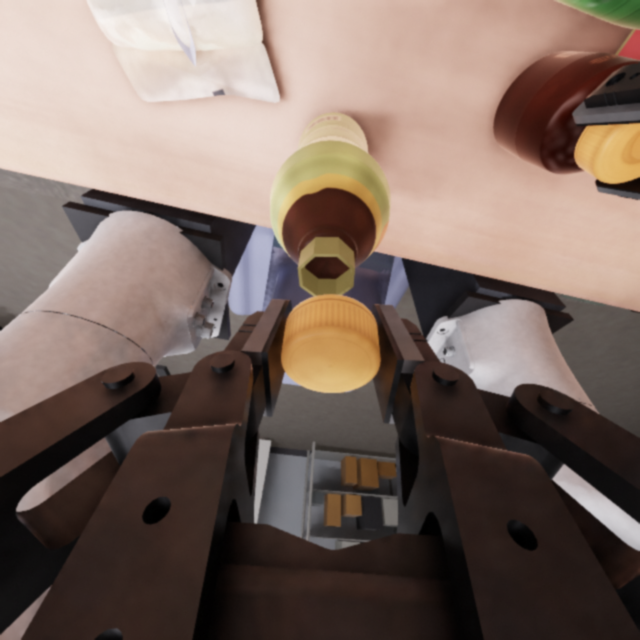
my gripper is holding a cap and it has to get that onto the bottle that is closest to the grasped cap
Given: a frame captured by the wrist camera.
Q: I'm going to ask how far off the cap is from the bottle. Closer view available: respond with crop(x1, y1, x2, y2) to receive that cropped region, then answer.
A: crop(260, 230, 450, 420)
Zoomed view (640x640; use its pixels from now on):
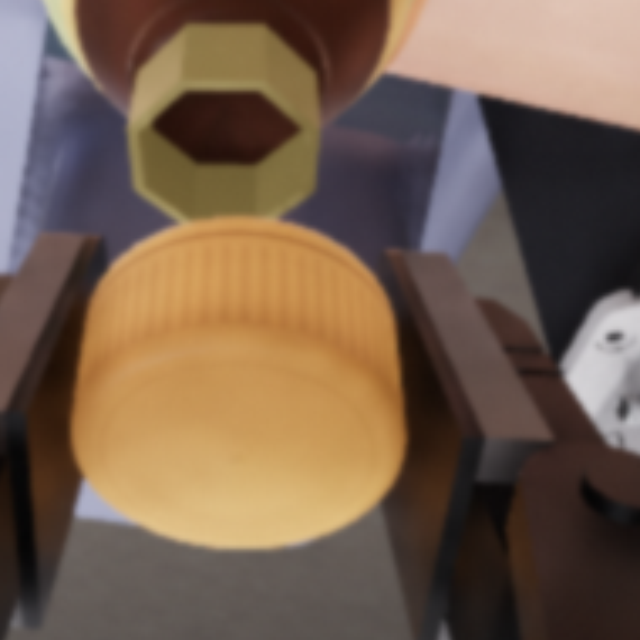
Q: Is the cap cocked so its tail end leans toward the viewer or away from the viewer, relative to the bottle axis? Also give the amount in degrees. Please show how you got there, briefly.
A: If it were straight, the cap would be seen about 50° from end-on
It's seen about 43° from end-on
Its tail end leans 50 - 43 = 7° toward the viewer, so its leading end points away from the viewer
=> Toward, 7°
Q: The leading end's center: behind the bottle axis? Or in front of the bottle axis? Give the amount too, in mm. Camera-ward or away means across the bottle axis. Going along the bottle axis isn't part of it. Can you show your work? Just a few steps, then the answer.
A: Leading end at (238, 336), bottle at (222, 161)
Gap along the axis ≈ 31.2 mm
Pushed straight on, it lands at (245, 150)
Its miss has a component of 12.0 px toward the viewer
Scale that way ≈ 6.11 px/mm
Offset = 12.0 / 6.11 = 2.0 mm
=> In front, 2.0 mm
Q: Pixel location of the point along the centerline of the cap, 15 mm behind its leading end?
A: (235, 448)
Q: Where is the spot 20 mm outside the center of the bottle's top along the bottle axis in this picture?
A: (216, 271)
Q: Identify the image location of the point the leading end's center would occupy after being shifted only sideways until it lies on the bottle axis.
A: (211, 346)
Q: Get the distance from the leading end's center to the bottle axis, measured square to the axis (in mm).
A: 3.4 mm
